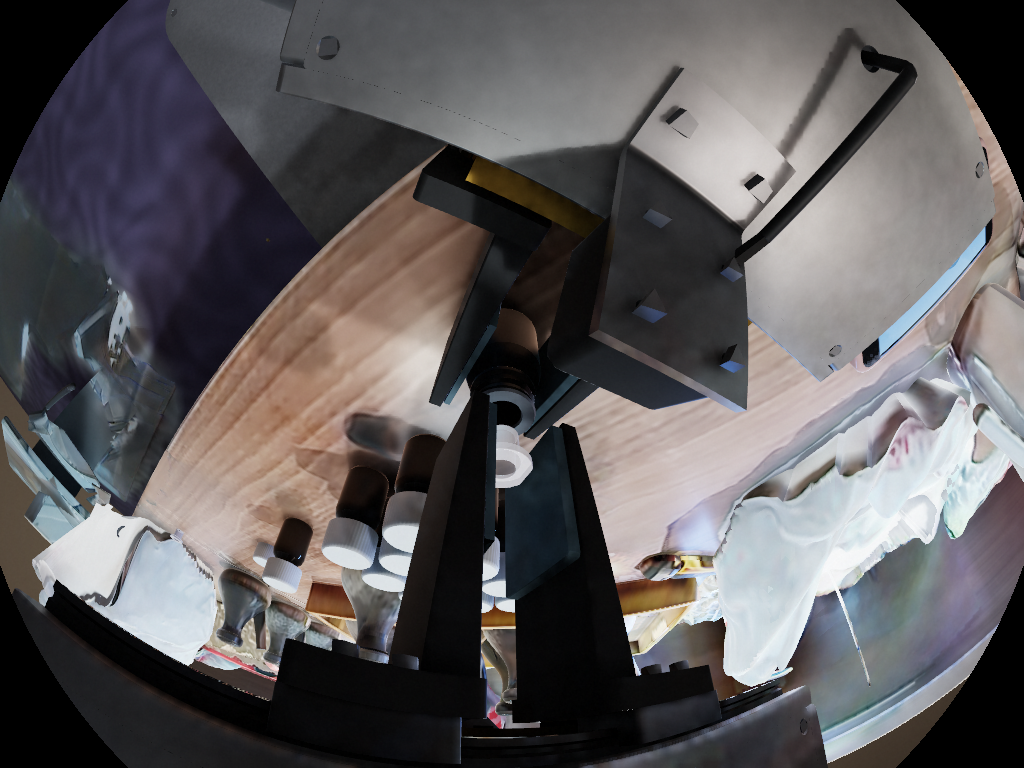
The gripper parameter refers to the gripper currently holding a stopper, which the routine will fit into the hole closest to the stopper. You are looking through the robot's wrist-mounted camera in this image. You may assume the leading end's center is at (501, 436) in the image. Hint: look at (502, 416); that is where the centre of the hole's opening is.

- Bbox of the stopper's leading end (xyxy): [484, 424, 518, 448]
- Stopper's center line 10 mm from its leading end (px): (501, 462)
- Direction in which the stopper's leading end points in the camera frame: [-0.01, -0.61, 0.79]
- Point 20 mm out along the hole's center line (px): (501, 470)
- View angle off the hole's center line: 42 degrees
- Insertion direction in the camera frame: [-0.01, -0.61, 0.79]
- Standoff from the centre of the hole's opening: 2.4 mm
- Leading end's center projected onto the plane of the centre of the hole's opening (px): (501, 431)

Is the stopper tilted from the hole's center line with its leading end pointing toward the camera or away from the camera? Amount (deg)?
0 degrees

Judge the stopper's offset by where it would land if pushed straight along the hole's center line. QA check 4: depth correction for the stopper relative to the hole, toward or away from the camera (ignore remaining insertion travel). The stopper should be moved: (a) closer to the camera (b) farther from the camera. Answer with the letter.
a

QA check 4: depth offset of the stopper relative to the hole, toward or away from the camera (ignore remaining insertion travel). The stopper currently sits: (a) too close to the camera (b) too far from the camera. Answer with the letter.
b

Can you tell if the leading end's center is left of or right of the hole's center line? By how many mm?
Left, 0.2 mm
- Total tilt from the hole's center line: 0 degrees
